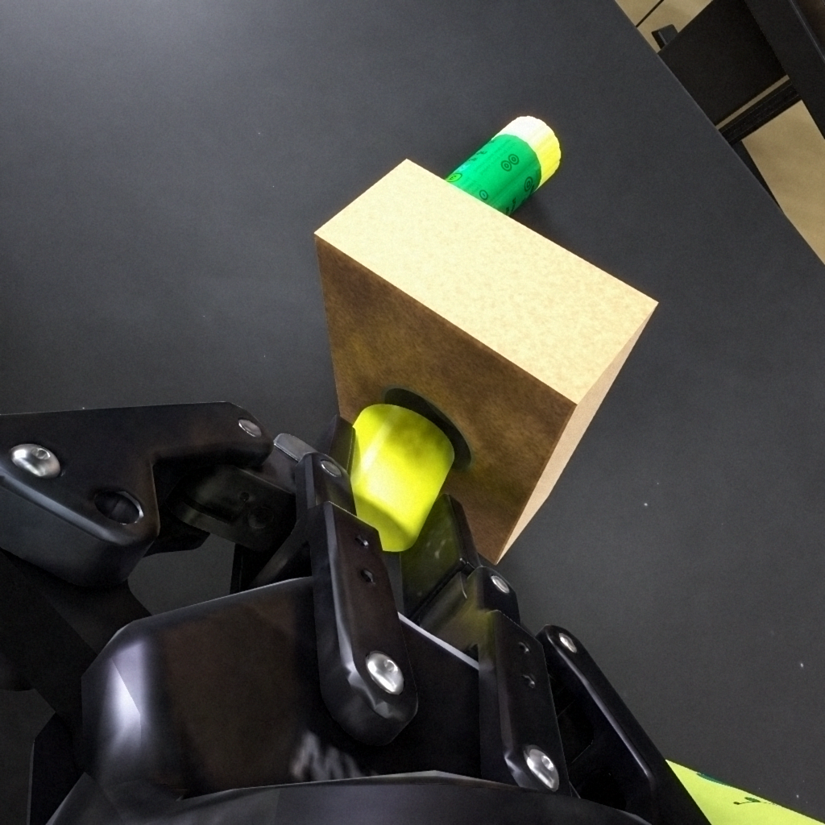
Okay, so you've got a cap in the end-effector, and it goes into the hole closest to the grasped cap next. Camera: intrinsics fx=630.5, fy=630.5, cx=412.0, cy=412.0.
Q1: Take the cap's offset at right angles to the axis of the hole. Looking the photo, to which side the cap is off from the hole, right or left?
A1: Left
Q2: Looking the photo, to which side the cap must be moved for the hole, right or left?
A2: Right
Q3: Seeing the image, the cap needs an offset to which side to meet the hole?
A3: The right
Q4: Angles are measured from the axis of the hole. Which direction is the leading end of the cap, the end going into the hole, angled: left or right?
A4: left
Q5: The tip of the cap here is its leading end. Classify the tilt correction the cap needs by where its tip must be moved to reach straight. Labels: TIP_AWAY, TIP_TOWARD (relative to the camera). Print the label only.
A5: TIP_TOWARD
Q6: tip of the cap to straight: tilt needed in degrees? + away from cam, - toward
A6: -10°
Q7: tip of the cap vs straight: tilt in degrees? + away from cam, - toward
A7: +10°
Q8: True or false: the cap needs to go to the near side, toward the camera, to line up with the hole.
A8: True
